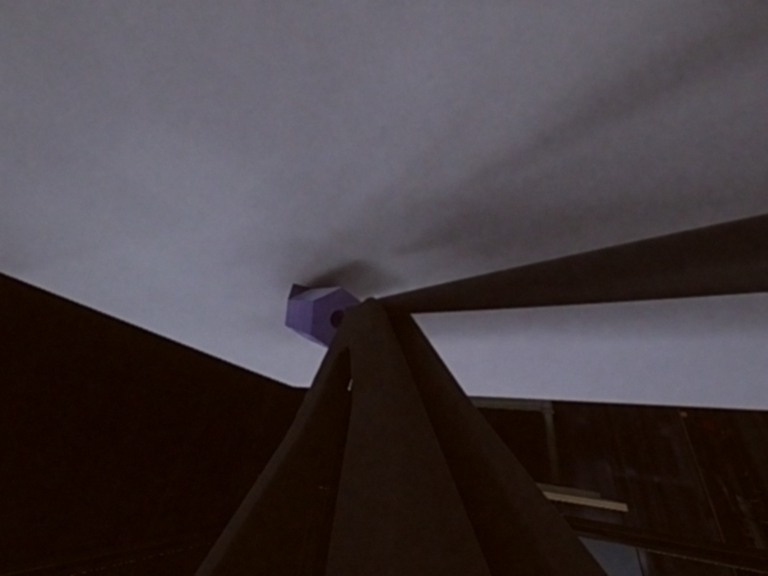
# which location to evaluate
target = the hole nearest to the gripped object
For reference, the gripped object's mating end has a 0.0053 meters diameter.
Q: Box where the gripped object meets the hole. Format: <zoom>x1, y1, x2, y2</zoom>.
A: <zoom>290, 260, 390, 360</zoom>
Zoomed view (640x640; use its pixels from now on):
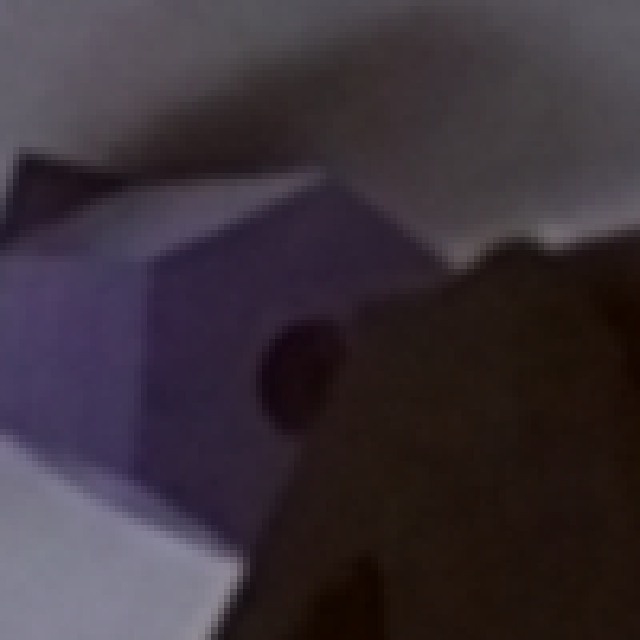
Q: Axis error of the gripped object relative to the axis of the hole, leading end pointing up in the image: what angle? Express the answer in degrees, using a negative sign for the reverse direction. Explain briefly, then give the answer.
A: Leading end at [368, 327]
20 mm back along its center line: [539, 303]
If it were straight, that would be at [539, 345]
The difference has a component of 41.4 px up in the image
At about 21.62 px/mm, that's 41.4 / 21.62 = 1.9 mm
Its tail end leans asin(1.9 / 20) = 5° that way, so its leading end points down in the image
=> -5
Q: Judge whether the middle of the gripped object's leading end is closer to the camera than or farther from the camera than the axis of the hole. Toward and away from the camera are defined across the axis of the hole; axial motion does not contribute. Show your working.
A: Leading end at [368, 327], hole at [317, 380]
Gap along the axis ≈ 16.9 mm
Pushed straight in, it lands at [263, 315]
Its miss has a component of 63.7 px closer to the camera
Scale that way ≈ 14.83 px/mm
Offset = 63.7 / 14.83 = 4.3 mm
=> Closer
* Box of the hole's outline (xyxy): [256, 316, 377, 445]
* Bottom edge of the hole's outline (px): [307, 444]
